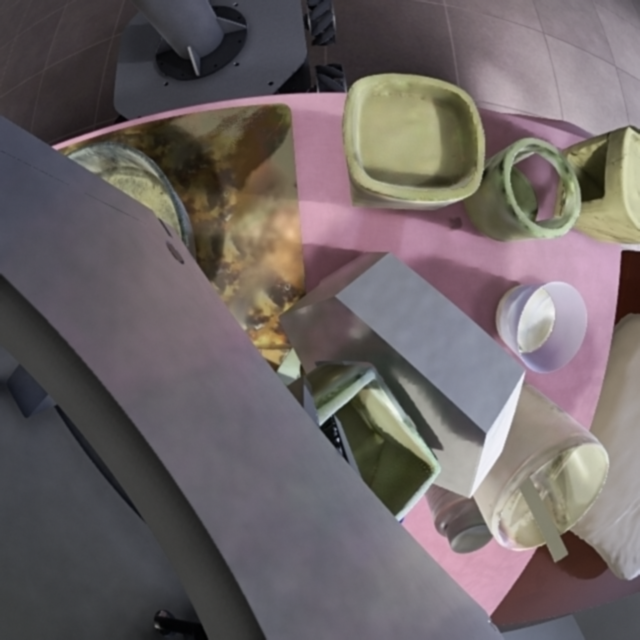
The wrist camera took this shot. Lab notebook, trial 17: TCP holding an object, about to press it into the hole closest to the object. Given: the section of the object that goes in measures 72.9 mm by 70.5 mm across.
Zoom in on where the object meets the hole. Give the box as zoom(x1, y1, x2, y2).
zoom(200, 200, 530, 530)
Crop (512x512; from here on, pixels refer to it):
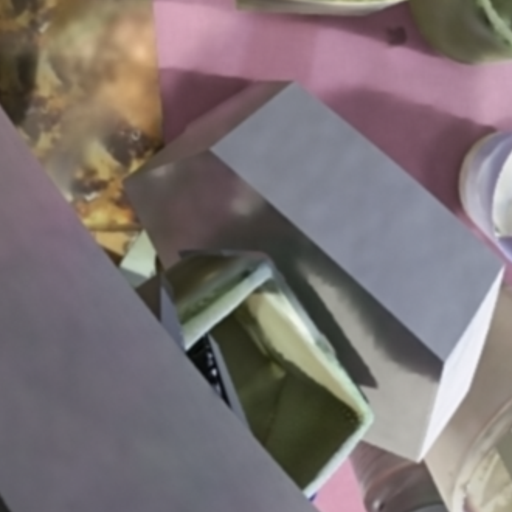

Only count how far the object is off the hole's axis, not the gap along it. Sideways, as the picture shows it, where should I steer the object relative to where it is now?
Further left

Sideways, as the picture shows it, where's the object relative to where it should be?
Too far right

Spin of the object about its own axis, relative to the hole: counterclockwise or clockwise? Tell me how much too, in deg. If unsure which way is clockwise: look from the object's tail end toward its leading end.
3 degrees counterclockwise

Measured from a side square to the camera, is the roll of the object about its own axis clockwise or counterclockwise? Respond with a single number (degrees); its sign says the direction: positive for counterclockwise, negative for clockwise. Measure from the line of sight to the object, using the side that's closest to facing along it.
-27

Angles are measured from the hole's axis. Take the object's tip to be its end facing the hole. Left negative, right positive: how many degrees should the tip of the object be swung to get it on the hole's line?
-3°

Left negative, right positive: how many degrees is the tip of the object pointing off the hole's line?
3°

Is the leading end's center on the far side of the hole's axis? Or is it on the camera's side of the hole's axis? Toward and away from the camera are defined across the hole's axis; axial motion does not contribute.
camera's side

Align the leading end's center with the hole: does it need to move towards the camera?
no

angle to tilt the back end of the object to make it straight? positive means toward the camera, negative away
+2°

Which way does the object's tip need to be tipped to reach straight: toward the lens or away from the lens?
Away from the lens, by 2°.

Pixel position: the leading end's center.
(276, 329)

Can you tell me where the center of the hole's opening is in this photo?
(266, 324)

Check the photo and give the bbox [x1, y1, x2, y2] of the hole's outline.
[172, 247, 373, 409]

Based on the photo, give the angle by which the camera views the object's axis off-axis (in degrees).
74

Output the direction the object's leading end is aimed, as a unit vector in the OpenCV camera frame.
[0.75, -0.57, 0.33]

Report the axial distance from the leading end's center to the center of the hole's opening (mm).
5.7

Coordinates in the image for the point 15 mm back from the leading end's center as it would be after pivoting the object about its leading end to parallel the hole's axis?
(247, 359)

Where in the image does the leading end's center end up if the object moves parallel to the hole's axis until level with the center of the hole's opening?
(286, 318)
